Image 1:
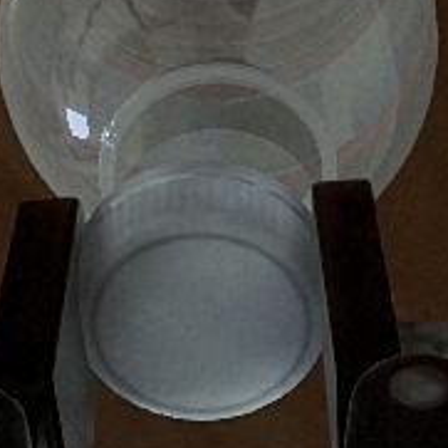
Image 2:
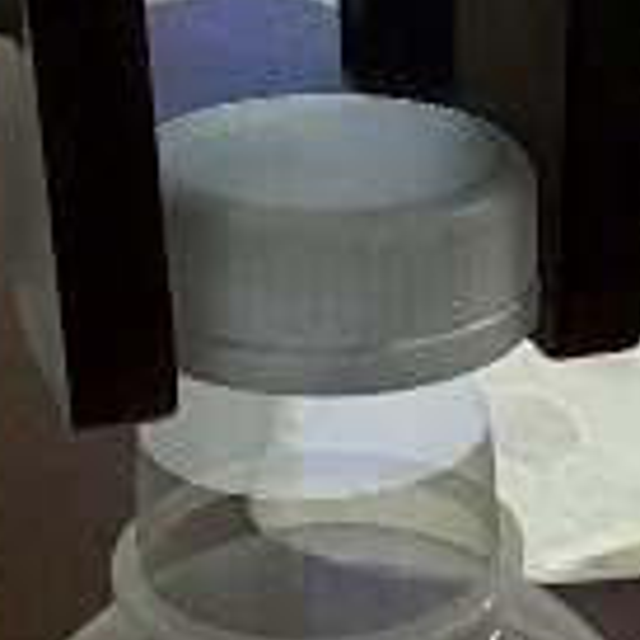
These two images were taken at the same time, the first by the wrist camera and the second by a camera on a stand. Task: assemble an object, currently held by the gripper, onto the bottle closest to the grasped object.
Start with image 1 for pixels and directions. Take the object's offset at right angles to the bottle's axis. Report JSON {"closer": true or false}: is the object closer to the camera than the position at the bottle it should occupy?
{"closer": false}
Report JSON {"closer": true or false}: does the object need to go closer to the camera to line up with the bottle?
{"closer": true}
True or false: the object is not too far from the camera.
False
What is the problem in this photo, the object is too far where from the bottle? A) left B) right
A
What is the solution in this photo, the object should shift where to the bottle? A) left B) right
B
